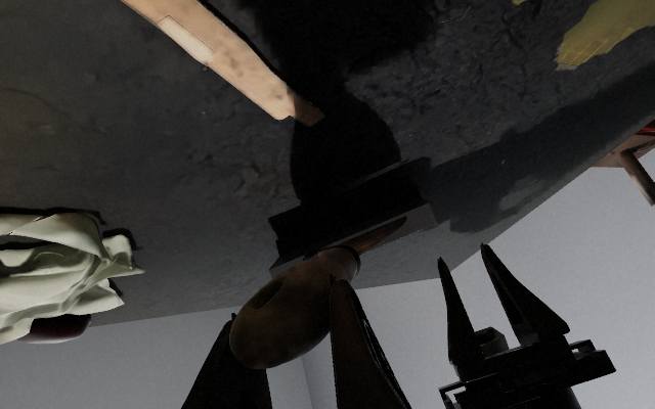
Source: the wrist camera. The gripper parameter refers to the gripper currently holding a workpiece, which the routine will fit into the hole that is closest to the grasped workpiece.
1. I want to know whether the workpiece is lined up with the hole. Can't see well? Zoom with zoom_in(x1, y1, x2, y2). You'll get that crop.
zoom_in(260, 129, 540, 409)
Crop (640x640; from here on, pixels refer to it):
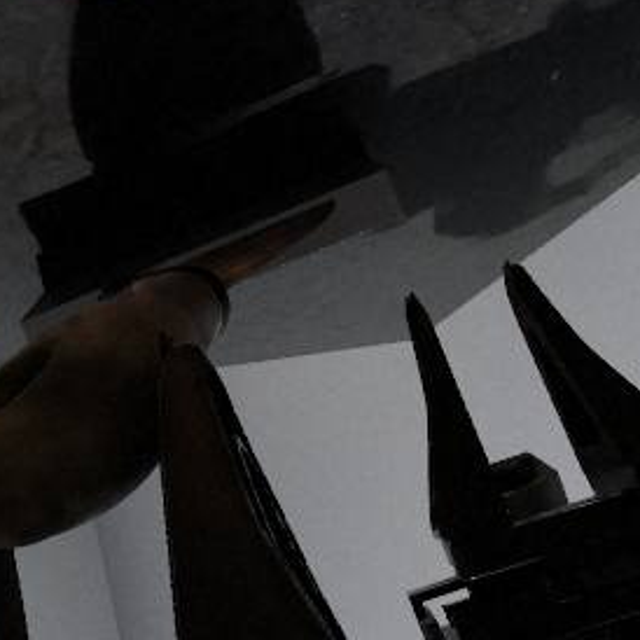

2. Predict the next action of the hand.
Swing the workpiece's tail end 5° right and 3° down in the image, pivoting on its leading end. Move the workpiece 0.5 mm left. Then guide it straight in.

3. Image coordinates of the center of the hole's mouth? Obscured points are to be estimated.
[214, 251]

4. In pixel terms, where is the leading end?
[216, 255]

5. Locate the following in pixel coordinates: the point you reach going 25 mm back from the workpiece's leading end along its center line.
[207, 266]

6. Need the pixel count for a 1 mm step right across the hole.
3.3

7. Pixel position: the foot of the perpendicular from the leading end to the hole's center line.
[214, 253]

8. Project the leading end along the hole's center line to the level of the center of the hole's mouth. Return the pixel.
[216, 252]
